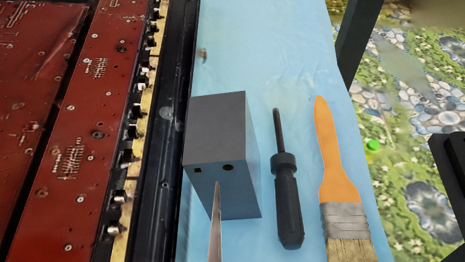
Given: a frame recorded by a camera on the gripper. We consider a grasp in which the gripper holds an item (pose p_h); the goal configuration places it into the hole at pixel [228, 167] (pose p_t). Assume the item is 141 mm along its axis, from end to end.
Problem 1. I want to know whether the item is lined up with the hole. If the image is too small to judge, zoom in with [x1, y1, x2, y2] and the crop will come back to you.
[160, 130, 280, 250]
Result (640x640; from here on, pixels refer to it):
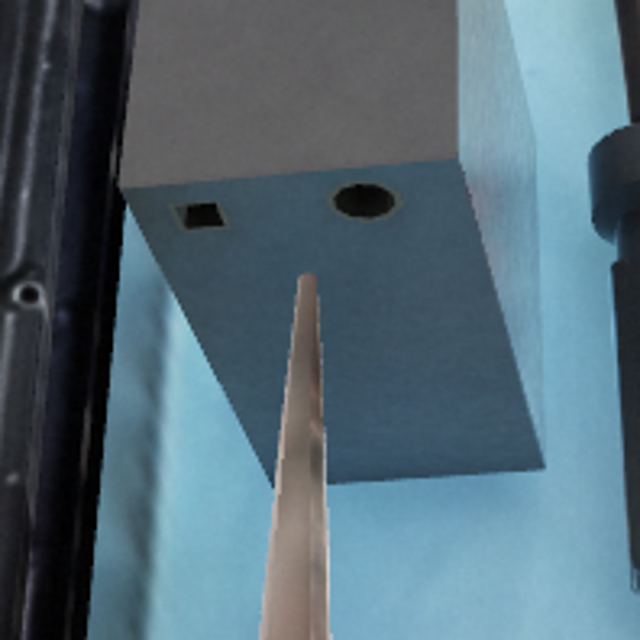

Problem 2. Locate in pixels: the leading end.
(308, 279)

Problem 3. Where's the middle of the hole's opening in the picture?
(364, 201)

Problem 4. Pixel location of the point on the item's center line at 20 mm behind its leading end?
(302, 426)

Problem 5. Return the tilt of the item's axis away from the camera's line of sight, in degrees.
46.8

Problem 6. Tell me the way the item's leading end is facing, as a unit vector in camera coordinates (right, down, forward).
[0.00, -0.63, 0.77]

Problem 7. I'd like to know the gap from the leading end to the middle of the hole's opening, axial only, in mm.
12.5

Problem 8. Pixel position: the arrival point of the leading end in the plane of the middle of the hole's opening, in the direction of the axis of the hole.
(313, 181)

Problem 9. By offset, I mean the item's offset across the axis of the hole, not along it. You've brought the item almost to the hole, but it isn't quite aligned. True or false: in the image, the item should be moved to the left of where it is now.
False

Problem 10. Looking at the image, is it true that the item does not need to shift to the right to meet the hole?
No

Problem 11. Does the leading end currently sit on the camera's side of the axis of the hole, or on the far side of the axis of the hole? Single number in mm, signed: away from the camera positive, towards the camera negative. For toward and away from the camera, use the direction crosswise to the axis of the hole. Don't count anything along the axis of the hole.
-3.6

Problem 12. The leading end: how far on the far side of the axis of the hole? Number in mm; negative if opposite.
-3.6

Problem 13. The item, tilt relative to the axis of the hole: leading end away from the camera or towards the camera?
Away

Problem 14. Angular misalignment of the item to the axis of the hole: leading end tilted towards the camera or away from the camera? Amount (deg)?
12.0° away

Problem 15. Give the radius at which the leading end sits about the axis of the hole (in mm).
6.8
